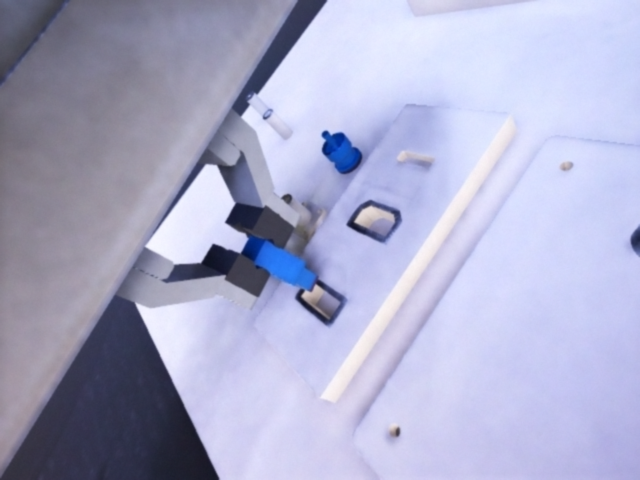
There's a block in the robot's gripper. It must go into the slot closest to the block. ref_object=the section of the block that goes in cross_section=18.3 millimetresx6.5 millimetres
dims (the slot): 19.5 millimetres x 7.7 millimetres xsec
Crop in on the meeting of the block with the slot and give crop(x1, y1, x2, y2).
crop(200, 210, 370, 380)
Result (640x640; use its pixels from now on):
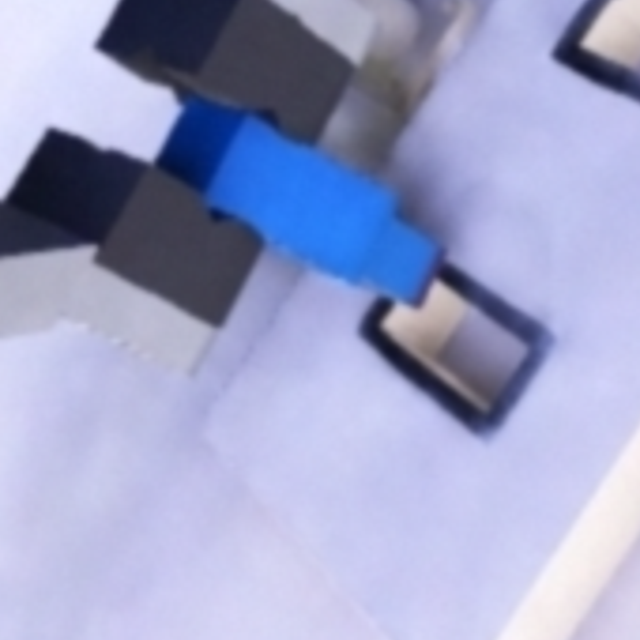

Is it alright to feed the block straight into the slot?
Not yet. Turn the block 11° clockwise, as seen from its rear end. Shift the block 2.4 mm toward the bottom of the picture and 11.0 mm nearer to the camera. Then push it straight in.
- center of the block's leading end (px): (375, 259)
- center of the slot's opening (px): (449, 335)
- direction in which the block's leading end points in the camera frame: [0.59, 0.46, 0.67]
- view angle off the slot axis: 44°
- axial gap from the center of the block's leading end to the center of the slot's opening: 4.0 mm
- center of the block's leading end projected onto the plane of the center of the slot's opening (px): (398, 274)
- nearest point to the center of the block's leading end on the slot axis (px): (425, 320)
